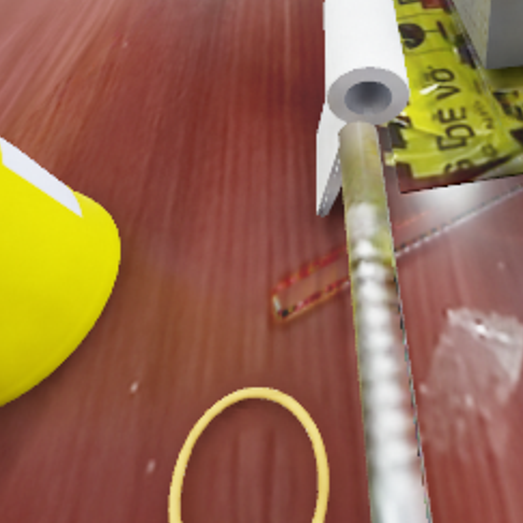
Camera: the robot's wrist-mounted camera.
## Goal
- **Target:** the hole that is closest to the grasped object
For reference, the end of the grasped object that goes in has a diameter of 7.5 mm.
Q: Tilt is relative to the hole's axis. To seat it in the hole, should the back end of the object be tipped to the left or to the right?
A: left
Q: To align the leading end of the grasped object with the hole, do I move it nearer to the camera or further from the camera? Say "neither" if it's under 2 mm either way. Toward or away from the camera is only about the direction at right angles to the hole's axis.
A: neither
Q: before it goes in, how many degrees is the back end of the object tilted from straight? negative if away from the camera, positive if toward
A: -6°
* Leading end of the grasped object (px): (357, 133)
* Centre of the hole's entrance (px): (368, 99)
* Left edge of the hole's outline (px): (344, 101)
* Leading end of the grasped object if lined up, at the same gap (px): (371, 133)
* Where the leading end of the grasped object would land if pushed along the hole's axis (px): (354, 98)
